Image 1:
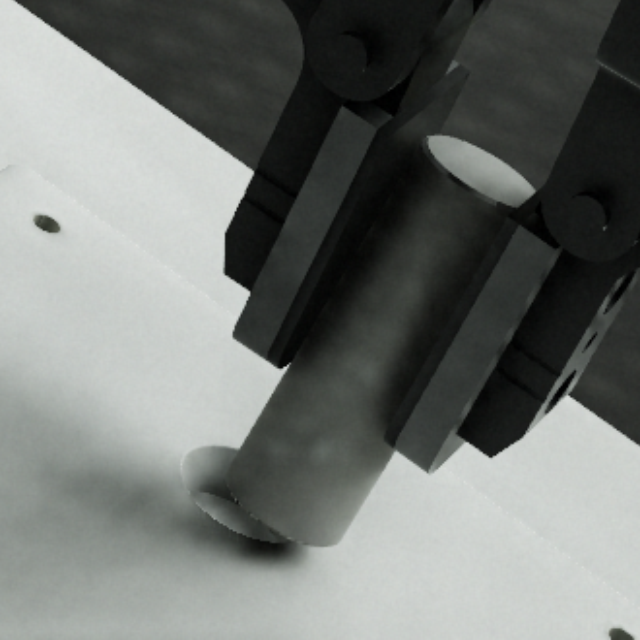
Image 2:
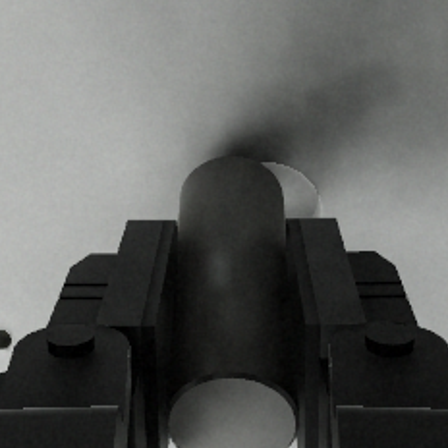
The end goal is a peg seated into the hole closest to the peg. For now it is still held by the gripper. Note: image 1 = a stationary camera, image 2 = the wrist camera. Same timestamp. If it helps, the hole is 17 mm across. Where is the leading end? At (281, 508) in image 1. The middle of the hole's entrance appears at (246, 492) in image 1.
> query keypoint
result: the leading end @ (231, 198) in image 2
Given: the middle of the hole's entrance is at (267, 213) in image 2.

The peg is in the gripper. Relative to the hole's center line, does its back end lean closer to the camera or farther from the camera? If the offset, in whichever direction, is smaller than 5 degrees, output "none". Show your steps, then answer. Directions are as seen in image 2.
If it were straight, the peg would be seen about 23° from end-on
It's seen about 33° from end-on
Its back end leans 33 - 23 = 10° farther from the camera, so its leading end points closer to the camera
Final answer: Farther

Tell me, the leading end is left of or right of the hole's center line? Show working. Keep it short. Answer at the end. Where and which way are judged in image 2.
Leading end at (231, 198), hole at (267, 213)
Gap along the axis ≈ 3.8 mm
Pushed straight in, it lands at (231, 189)
Its miss has a component of 35.5 px left
Scale that way ≈ 6.3 px/mm
Offset = 35.5 / 6.3 = 5.6 mm
Final answer: Left

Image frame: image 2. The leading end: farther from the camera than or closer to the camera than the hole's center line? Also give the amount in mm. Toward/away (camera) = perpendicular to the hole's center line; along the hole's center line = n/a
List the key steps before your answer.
Image 2: leading end at (231, 198), hole at (267, 213)
Image 1: leading end at (281, 508), hole at (246, 492)
Let g be the gap along the axis, d the offset away from image 2's camera, and s the offset to the right in image 2
s ≈ -5.6 mm
In image 2 it looks -2.5 mm out along the axis: 0.41 g + 0.91 d + 0.03 s = -2.5
In image 1 it looks 0.4 mm out along the axis: 0.85 g + 0.52 d + 0.11 s = 0.4
Solving: g = 3.8 mm, d = -4.3 mm
Final answer: 4.3 mm closer

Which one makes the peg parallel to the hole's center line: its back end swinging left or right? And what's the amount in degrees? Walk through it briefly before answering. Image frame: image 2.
Leading end at (231, 198)
30 mm back along its center line: (231, 322)
If it were straight, that would be at (228, 289)
The difference has a component of 3.2 px right
At about 7.57 px/mm, that's 3.2 / 7.57 = 0.4 mm
Its back end leans asin(0.4 / 30) = 1° that way, so its leading end points left
Final answer: 1 degree left
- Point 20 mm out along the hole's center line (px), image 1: (316, 368)
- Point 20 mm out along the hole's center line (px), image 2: (269, 270)
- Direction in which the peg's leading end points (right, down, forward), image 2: [0.04, -0.55, 0.83]
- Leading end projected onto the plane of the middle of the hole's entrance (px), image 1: (268, 532)

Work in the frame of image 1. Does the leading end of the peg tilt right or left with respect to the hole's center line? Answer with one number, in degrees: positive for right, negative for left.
-1

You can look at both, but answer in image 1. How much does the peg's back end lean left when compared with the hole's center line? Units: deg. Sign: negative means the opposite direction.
-1
